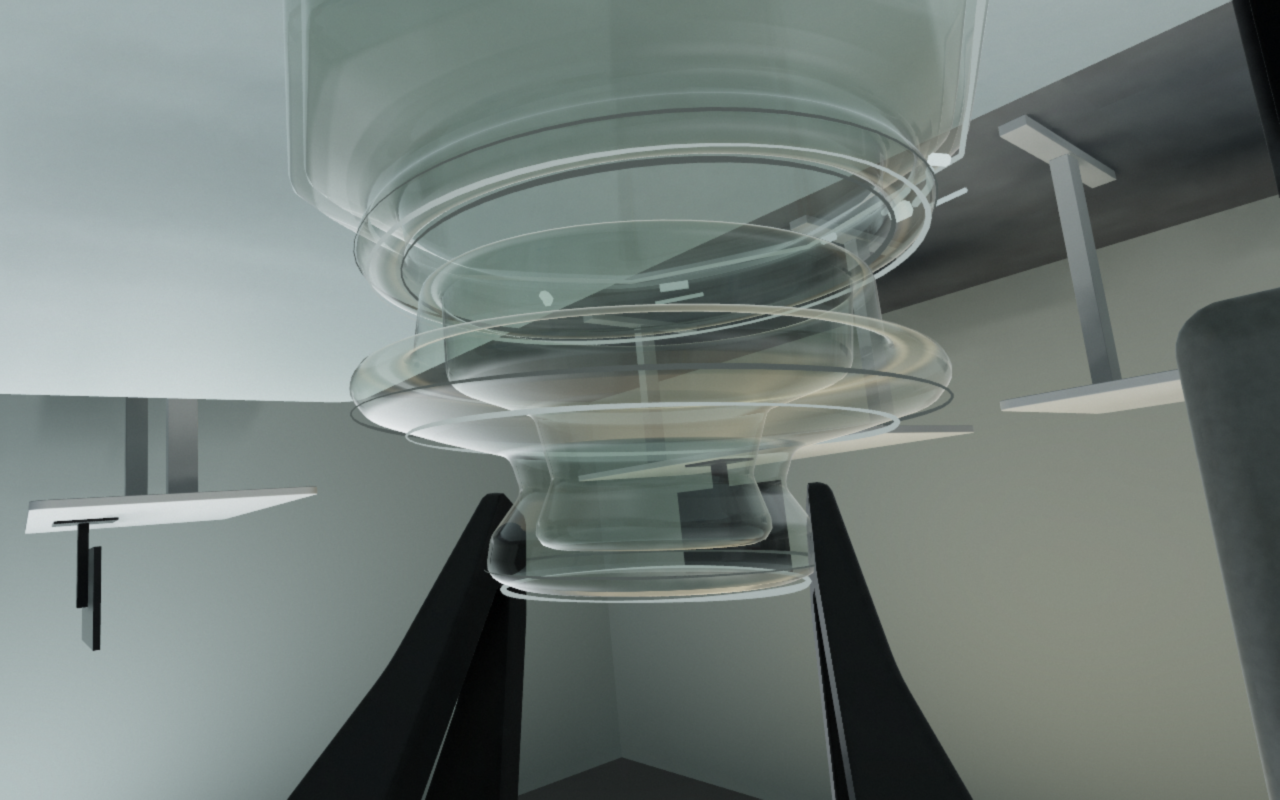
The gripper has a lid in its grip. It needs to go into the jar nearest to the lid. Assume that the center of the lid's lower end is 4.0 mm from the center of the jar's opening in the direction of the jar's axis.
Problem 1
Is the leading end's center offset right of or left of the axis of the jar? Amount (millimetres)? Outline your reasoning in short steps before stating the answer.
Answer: Leading end at [646, 299], jar at [645, 274]
Gap along the axis ≈ 4.0 mm
Pushed straight in, it lands at [644, 277]
Its miss has a component of 1.6 px left
Scale that way ≈ 5.7 px/mm
Offset = 1.6 / 5.7 = 0.3 mm
Answer: left, 0.3 mm
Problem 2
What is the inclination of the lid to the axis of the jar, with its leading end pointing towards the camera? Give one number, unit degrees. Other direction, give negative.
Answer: +1
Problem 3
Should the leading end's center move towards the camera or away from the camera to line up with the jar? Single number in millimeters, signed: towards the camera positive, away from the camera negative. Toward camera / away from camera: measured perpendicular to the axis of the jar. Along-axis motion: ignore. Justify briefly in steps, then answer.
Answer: Leading end at [646, 299], jar at [645, 274]
Gap along the axis ≈ 4.0 mm
Pushed straight in, it lands at [644, 277]
Its miss has a component of 3.4 px away from the camera
Scale that way ≈ 1.8 px/mm
Offset = 3.4 / 1.8 = 1.9 mm
Answer: +1.9
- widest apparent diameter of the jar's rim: 495 px
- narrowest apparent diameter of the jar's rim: 162 px
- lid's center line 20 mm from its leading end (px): [650, 412]
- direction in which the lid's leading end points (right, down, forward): [-0.03, -0.99, 0.14]
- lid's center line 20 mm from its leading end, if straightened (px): [658, 411]
